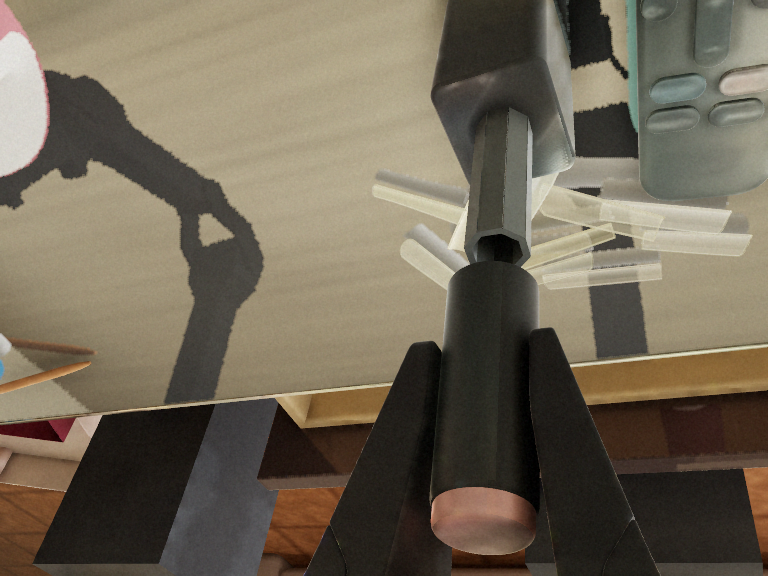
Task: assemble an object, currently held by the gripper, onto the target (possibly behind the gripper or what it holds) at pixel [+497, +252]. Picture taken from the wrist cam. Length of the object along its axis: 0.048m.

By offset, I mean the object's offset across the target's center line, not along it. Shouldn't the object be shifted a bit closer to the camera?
Yes
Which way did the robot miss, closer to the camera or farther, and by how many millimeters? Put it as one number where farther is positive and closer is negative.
+2.2 mm
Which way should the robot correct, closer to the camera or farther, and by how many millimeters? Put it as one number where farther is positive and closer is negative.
-2.2 mm
